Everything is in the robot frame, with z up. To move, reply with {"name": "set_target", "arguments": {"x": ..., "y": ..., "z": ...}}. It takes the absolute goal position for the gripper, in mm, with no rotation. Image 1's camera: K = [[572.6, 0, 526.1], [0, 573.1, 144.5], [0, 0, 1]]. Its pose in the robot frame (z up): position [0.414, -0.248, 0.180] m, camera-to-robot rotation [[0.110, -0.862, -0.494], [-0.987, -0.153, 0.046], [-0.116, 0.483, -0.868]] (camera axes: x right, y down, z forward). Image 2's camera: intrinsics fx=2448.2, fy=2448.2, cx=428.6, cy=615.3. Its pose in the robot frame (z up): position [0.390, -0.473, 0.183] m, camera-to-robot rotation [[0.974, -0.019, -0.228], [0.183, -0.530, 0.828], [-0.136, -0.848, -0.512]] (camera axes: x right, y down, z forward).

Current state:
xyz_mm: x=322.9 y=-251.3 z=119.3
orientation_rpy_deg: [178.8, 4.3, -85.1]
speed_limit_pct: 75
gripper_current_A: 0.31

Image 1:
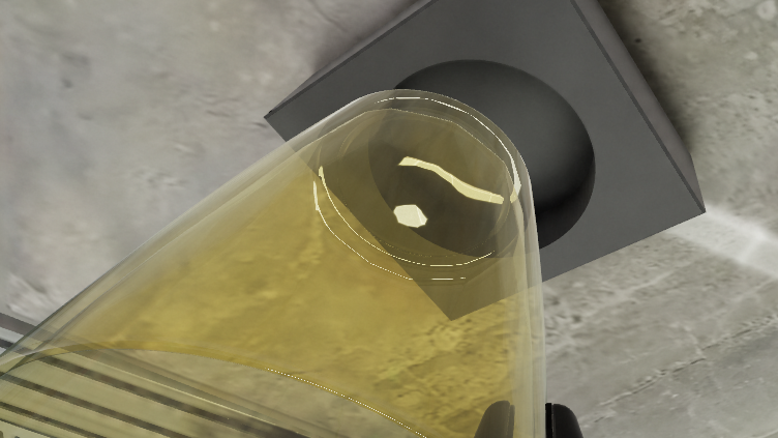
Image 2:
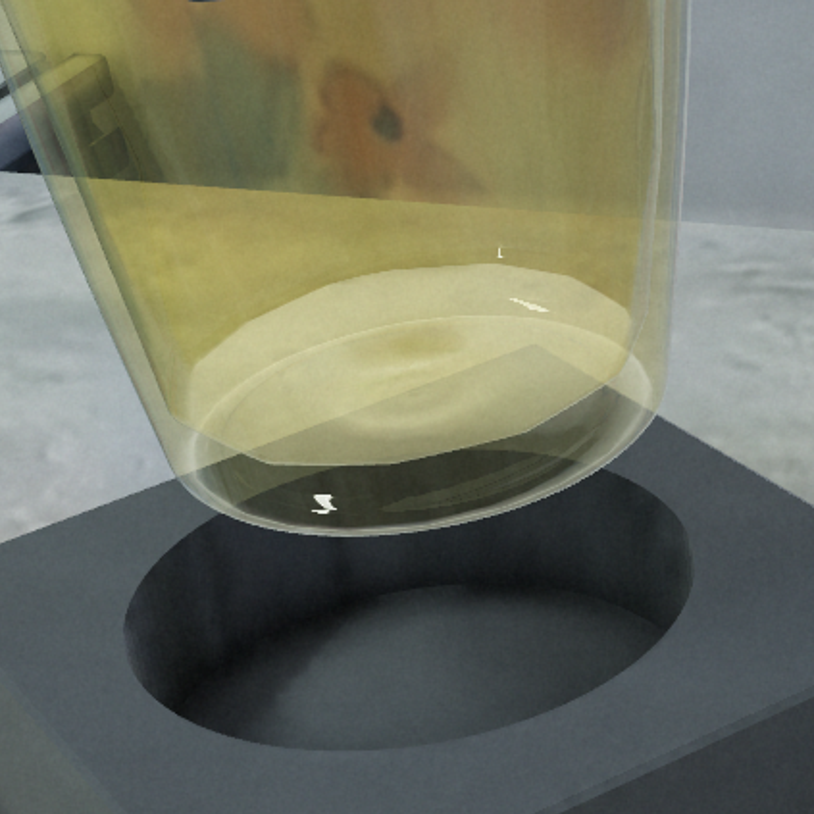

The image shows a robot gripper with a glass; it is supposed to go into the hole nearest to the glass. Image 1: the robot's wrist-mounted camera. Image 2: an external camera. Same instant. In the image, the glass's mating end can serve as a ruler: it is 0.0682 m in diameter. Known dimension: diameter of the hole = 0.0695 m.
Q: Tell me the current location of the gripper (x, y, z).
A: x=322.9 y=-251.3 z=119.3

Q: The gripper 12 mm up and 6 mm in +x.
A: {"name": "set_target", "arguments": {"x": 328.9, "y": -251.3, "z": 131.3}}
